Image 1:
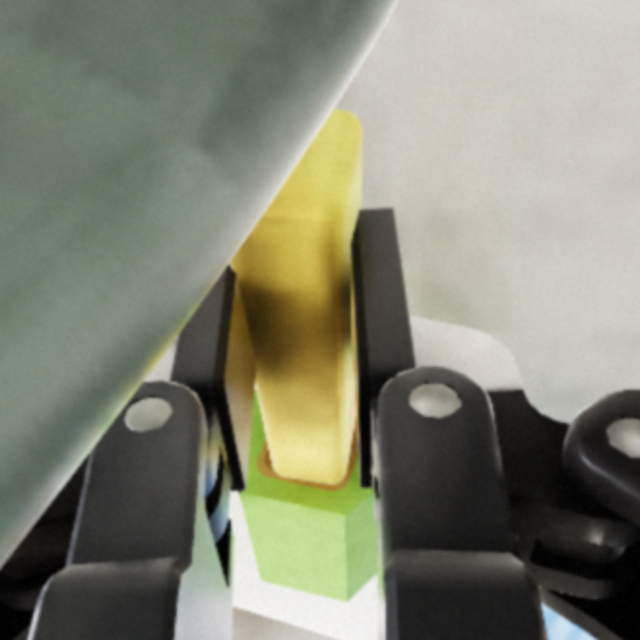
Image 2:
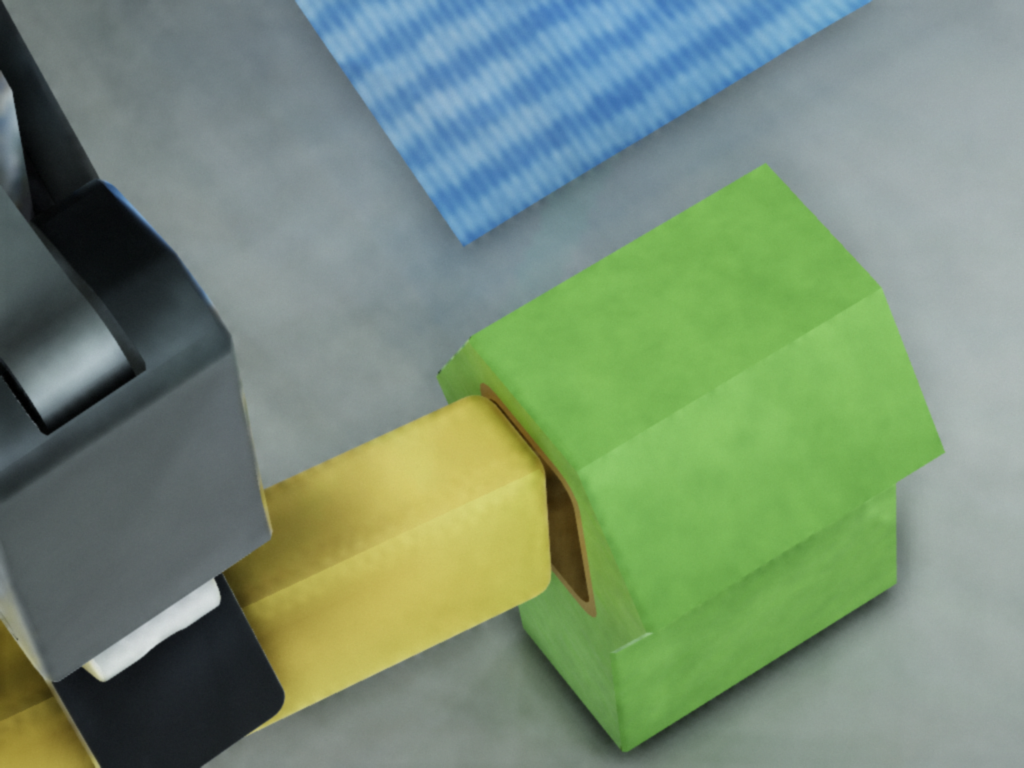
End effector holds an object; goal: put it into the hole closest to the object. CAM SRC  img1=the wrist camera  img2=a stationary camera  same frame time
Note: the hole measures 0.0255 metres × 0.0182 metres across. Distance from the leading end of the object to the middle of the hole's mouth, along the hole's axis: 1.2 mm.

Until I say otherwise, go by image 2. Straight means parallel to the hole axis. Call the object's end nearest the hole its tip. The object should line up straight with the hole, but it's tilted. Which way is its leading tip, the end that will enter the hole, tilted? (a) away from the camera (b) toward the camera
a
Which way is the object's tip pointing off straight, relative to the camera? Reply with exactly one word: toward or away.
away
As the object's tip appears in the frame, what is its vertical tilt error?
Tip tilted down
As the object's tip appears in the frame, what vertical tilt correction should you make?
Tip tilted up
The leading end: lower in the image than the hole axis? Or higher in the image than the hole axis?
higher
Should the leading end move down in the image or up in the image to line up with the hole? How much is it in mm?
down, 2.4 mm
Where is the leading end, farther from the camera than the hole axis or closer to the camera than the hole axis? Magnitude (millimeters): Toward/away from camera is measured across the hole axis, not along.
closer, 2.0 mm
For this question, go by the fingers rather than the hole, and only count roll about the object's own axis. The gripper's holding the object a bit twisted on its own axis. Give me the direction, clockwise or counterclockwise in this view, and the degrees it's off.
Clockwise, 11°
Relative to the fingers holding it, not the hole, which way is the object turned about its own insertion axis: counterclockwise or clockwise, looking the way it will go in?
Clockwise
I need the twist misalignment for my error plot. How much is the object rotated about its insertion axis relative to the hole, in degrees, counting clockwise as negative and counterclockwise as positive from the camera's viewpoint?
5°
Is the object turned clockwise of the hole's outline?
No.
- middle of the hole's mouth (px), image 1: (315, 431)
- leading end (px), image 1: (316, 439)
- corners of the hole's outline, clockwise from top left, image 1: (293, 383), (368, 396), (341, 485), (260, 468)
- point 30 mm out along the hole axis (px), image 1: (308, 335)
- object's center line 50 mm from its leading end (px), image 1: (303, 282)
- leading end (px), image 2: (523, 487)
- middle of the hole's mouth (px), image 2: (538, 501)
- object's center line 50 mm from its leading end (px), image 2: (141, 666)
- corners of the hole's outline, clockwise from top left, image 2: (485, 388), (571, 492), (591, 612), (508, 510)
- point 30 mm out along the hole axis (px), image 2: (322, 632)
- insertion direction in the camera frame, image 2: [0.83, -0.49, 0.25]
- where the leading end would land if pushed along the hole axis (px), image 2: (531, 481)
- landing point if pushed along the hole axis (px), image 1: (316, 442)
